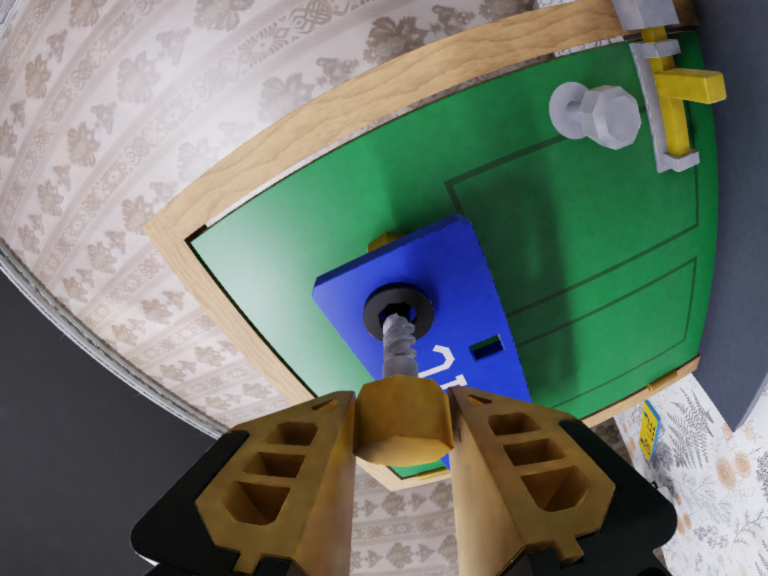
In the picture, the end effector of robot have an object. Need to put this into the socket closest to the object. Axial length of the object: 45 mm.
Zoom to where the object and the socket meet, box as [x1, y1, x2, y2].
[300, 260, 480, 440]
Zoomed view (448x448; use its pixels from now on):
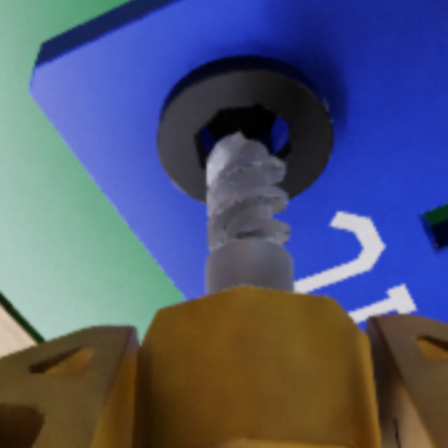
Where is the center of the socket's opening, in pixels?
[245, 145]
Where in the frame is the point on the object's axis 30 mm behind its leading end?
[252, 356]
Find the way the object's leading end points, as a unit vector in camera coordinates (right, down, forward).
[0.00, -0.68, 0.73]
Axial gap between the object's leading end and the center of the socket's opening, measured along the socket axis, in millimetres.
2.0 mm
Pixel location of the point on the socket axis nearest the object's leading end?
[245, 154]
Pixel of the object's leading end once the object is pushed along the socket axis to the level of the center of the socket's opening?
[244, 143]
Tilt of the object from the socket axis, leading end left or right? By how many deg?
Right, 1°
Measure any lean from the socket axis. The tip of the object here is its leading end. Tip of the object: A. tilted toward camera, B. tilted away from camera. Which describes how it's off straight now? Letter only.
A
